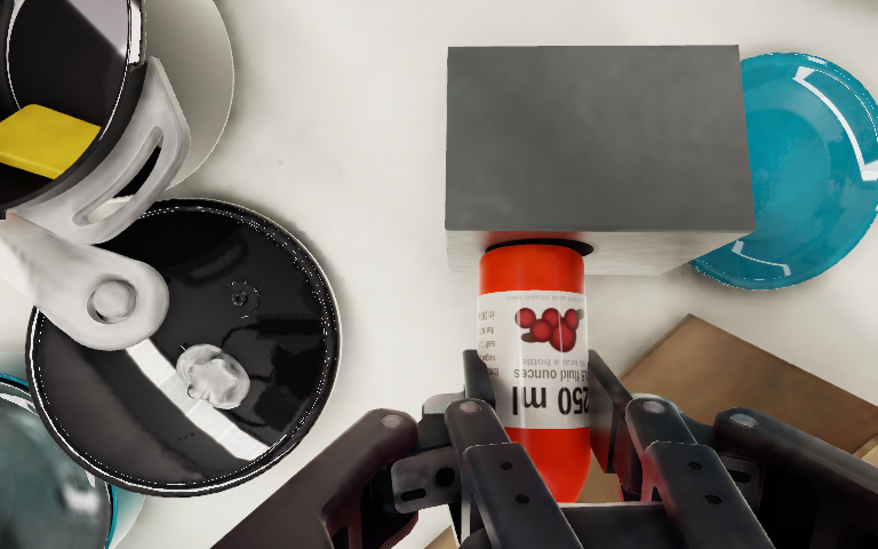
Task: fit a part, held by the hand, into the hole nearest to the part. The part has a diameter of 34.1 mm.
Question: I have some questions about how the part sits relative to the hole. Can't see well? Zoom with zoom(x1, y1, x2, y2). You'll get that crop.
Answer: zoom(360, 110, 760, 510)
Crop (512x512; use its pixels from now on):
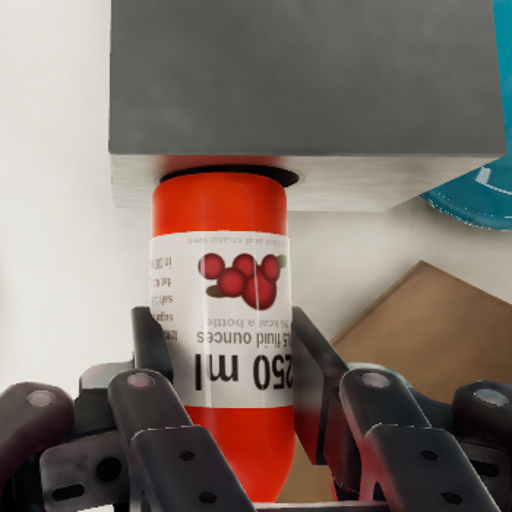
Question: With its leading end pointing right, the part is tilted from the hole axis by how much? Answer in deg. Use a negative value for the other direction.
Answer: 0
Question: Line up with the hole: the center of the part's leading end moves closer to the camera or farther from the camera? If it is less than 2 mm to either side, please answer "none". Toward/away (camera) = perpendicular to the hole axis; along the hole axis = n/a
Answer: none
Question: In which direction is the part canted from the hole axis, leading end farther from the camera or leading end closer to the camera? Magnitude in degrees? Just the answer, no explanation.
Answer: 0 deg
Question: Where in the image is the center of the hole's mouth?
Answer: [227, 181]
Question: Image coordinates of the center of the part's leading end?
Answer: [217, 184]
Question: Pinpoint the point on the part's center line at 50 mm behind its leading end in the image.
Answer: [220, 386]
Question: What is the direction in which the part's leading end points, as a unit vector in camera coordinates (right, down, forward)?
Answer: [0.01, -0.98, 0.18]
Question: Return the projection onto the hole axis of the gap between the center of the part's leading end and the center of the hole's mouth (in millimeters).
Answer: 0.6 mm
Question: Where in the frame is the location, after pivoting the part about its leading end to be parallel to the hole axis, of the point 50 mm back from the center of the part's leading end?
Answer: [220, 386]
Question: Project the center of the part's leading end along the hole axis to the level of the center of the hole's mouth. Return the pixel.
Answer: [217, 181]
